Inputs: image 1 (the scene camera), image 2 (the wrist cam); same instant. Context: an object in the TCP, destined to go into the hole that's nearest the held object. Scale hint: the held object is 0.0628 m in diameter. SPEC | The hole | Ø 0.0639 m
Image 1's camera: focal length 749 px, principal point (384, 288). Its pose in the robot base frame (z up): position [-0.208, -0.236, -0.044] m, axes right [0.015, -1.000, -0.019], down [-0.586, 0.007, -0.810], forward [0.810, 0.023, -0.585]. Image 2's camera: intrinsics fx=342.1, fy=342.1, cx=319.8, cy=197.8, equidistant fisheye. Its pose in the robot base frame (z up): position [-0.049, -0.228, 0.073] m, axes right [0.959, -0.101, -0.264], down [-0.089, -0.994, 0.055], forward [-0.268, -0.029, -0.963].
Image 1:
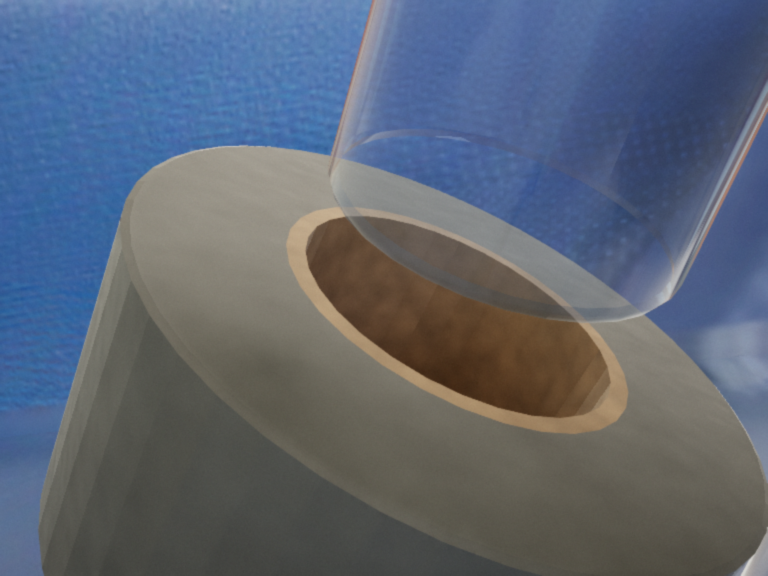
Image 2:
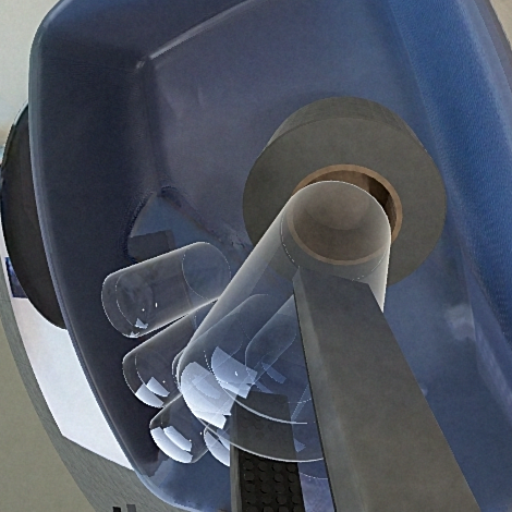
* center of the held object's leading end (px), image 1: (502, 214)
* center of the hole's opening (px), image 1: (461, 303)
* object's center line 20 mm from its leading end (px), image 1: (543, 106)
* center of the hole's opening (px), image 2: (344, 219)
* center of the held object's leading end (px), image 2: (334, 234)
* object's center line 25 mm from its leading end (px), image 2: (326, 255)
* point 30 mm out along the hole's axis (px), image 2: (344, 246)
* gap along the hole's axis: 21.3 mm
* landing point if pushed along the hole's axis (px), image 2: (335, 215)
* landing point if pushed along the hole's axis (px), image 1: (449, 311)

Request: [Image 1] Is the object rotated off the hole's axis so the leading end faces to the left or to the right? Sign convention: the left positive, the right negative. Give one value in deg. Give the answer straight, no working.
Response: -7

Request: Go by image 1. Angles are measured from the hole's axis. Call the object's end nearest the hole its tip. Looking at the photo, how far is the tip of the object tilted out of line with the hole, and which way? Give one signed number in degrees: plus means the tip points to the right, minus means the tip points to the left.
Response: 7°

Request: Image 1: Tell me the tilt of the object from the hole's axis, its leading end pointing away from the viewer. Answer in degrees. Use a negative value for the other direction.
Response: 9

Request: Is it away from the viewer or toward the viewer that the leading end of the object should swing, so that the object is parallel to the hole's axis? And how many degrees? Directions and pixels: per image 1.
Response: 9 deg toward

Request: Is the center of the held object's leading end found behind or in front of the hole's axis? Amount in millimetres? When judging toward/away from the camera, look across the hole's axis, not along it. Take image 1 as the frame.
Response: 6.1 mm in front

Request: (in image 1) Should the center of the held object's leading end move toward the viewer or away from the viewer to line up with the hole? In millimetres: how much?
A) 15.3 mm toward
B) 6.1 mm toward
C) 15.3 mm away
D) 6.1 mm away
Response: D

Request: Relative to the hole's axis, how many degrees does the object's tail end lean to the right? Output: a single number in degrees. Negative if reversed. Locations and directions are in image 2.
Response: -7

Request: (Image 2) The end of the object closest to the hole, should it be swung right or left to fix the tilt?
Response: It should be swung left.
